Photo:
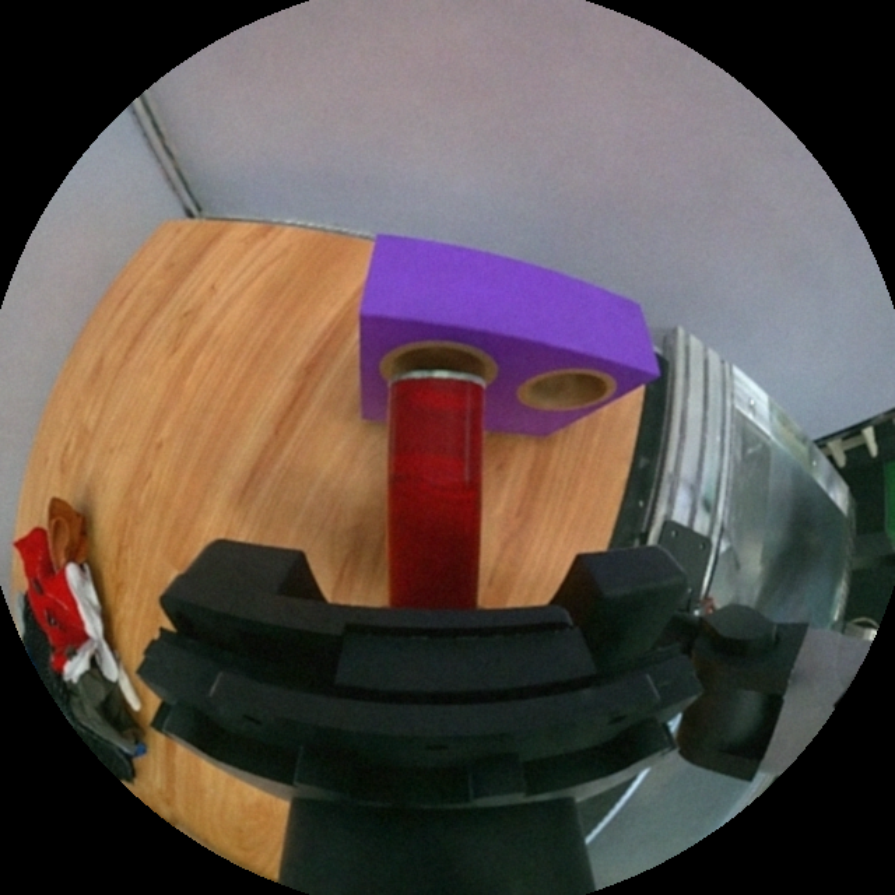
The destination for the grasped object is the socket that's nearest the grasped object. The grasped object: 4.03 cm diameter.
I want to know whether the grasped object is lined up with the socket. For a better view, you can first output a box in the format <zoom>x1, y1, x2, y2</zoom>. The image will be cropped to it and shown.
<zoom>210, 320, 620, 730</zoom>
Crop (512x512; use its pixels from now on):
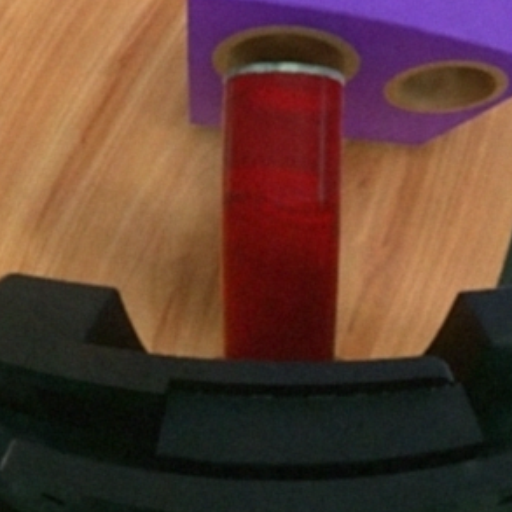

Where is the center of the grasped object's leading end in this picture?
(283, 77)

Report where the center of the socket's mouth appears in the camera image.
(285, 65)

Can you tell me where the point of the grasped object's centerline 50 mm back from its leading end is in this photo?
(280, 228)

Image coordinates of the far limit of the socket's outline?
(284, 89)

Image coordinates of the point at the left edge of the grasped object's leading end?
(223, 76)

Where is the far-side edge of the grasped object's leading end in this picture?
(283, 89)

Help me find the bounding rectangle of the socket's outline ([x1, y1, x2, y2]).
[224, 33, 347, 89]

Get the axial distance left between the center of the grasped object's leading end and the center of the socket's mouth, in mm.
4.9 mm

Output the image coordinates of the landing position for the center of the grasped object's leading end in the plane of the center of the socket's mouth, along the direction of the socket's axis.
(284, 64)

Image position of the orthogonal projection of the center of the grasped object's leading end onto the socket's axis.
(285, 78)

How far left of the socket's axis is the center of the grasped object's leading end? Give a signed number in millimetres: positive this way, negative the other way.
0.5

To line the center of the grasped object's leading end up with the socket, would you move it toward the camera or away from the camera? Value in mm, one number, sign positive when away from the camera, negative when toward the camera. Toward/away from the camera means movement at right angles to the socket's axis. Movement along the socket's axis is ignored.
0.4

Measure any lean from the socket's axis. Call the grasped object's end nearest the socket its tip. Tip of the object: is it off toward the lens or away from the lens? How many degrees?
Toward the lens, 13°

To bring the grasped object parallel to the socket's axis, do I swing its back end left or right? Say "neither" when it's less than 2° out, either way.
neither

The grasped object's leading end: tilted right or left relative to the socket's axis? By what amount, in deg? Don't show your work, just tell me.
0°
